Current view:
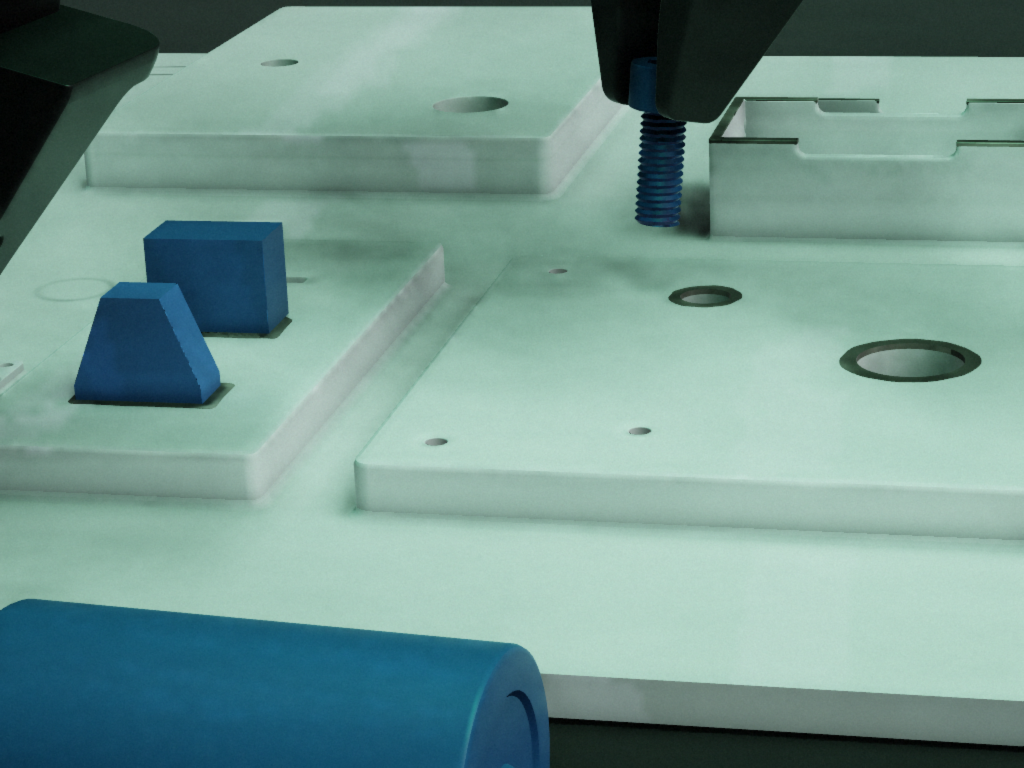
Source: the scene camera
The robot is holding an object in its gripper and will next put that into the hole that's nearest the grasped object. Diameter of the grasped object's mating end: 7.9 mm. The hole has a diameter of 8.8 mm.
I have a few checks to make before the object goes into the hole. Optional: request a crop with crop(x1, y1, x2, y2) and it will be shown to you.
crop(480, 0, 800, 320)
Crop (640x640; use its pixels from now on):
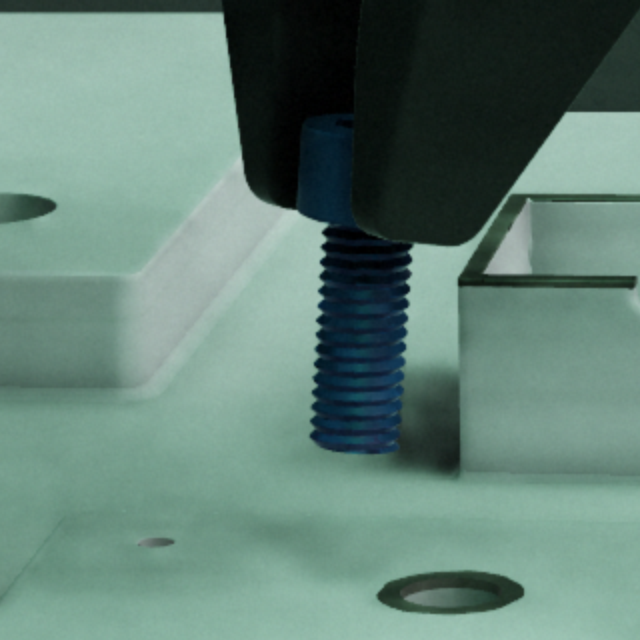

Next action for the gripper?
Tilt the object's tail end 5° to the left and 2° toward the viewer, pivoting on its bottom. Move the object 8.1 mm to the right and 2.8 mm toward the viewer. Then push it straight in.
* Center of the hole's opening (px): (451, 592)
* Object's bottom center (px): (354, 444)
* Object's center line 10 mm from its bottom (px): (361, 330)
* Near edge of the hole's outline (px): (452, 607)
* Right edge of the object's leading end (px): (400, 447)
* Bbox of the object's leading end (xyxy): [308, 434, 399, 455]
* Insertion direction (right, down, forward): [0.04, 0.95, 0.32]
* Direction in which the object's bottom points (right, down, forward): [-0.05, 0.96, 0.28]
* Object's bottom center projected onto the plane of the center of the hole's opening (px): (357, 585)
